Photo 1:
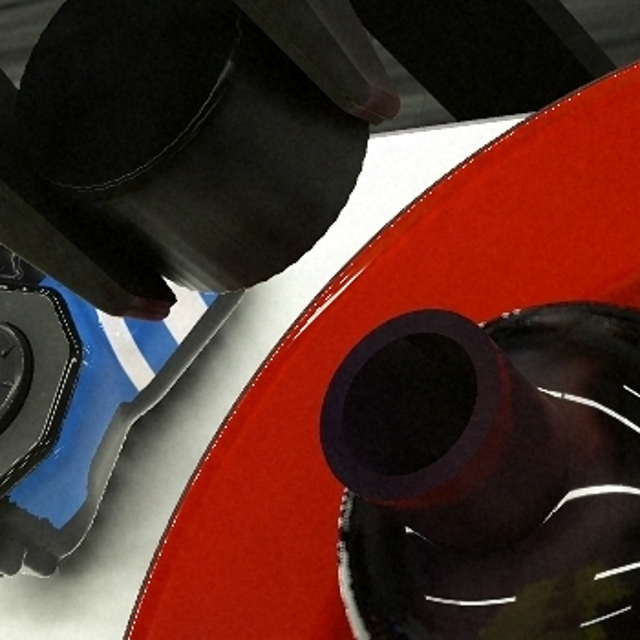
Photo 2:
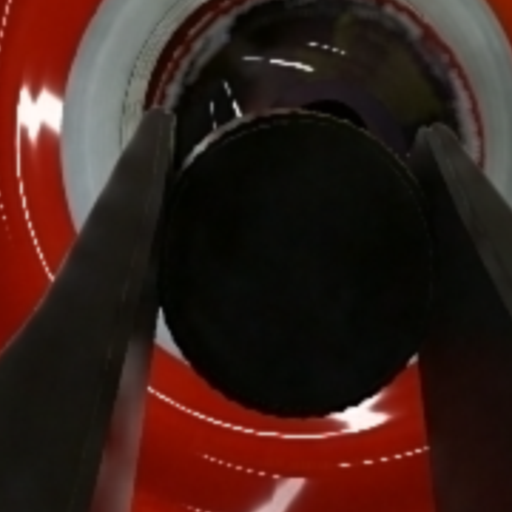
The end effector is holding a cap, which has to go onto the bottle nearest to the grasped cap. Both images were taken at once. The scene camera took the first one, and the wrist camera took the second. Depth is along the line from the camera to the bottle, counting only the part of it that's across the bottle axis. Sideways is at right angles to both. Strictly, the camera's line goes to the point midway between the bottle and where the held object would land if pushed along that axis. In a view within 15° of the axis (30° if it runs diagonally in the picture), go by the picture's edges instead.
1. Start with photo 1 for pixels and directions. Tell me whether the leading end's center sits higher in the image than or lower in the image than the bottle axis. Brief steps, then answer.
Leading end at [253, 166], bottle at [407, 402]
Gap along the axis ≈ 35.7 mm
Pushed straight on, it lands at [436, 326]
Its miss has a component of 77.3 px toward the top of the picture
Scale that way ≈ 9.35 px/mm
Offset = 77.3 / 9.35 = 8.3 mm
Answer: higher
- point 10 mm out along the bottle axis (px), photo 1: [359, 363]
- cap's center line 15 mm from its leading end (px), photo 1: [157, 94]
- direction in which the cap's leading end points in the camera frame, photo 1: [0.57, 0.42, 0.71]
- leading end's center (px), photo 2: [284, 235]
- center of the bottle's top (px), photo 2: [329, 160]
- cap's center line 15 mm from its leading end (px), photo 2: [296, 252]
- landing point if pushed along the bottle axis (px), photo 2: [278, 200]

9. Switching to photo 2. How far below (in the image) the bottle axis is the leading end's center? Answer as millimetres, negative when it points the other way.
5.4

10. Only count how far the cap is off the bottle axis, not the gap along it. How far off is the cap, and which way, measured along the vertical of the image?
5.4 mm toward the bottom

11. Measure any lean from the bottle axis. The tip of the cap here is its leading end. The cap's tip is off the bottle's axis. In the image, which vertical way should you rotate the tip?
Up

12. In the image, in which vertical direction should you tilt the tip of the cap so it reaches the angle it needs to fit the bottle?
Up
